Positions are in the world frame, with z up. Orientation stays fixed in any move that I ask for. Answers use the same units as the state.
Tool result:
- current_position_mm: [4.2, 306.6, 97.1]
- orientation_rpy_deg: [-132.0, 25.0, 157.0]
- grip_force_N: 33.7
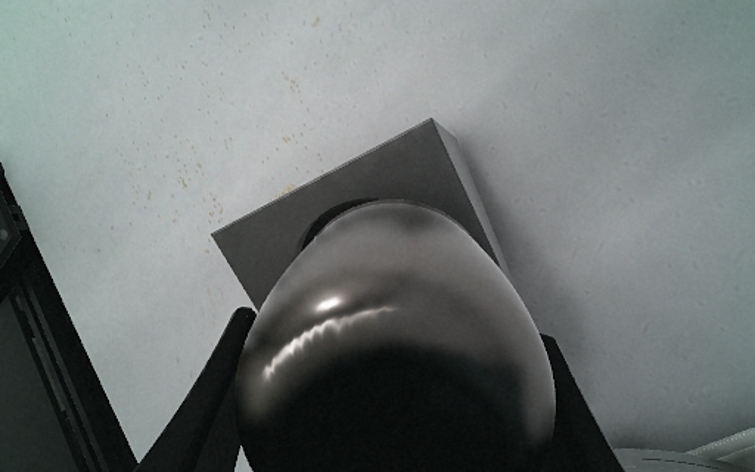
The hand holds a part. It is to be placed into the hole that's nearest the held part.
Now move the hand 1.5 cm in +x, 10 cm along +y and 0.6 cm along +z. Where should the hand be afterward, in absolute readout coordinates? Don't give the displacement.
[19.2, 406.6, 103.1]
